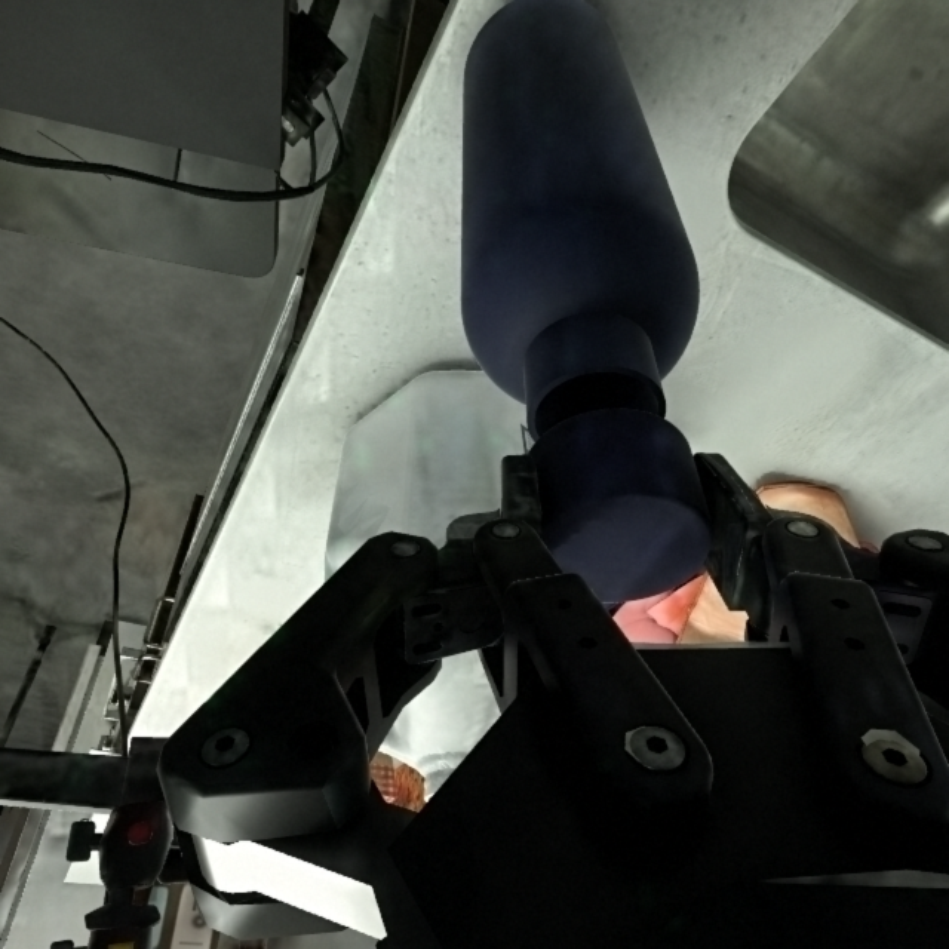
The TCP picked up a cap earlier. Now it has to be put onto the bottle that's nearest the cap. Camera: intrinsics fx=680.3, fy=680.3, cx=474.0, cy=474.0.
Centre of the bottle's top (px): x=595, y=417
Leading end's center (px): x=605, y=468
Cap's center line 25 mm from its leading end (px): x=618, y=547
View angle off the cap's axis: 48 deg
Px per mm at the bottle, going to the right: 3.8
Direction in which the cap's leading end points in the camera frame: [0.01, -0.74, 0.68]
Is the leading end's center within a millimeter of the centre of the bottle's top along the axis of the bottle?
No
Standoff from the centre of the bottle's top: 14.2 mm
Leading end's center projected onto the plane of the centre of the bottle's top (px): x=599, y=427
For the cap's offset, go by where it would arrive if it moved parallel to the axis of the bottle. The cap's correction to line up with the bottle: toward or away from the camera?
Toward
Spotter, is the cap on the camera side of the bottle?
No
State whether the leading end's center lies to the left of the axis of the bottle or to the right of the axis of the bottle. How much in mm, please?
Right, 0.5 mm
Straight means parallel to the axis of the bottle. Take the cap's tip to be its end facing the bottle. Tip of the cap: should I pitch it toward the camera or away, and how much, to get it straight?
Toward, 4°
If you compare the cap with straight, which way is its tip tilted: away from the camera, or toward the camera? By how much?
Away from the camera, 4 degrees
